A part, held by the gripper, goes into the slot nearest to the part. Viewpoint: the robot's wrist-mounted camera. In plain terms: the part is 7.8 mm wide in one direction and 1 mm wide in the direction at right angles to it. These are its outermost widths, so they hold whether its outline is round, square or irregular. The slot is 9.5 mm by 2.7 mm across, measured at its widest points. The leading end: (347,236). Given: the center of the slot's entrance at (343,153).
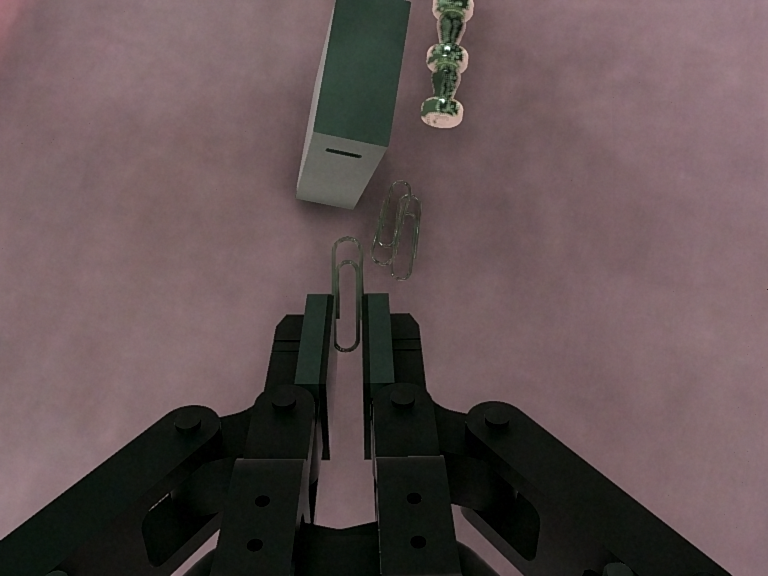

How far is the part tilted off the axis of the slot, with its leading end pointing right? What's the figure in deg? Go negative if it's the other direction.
-9

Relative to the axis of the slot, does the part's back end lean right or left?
Right

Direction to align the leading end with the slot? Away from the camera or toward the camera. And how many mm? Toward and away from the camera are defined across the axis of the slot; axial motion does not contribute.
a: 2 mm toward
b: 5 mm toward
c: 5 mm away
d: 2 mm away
c

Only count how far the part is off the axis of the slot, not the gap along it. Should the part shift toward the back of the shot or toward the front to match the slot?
Toward the back

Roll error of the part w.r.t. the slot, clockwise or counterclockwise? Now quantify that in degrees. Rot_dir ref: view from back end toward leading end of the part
Counterclockwise, 15°

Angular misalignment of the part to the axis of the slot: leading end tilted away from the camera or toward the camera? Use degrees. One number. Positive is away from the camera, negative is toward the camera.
-3
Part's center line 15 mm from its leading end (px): (347,297)
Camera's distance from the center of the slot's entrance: 21.1 cm
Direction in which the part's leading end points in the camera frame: [-0.01, -0.99, 0.13]
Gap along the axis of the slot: 23 mm
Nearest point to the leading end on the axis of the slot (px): (329,238)
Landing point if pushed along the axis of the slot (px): (361,149)
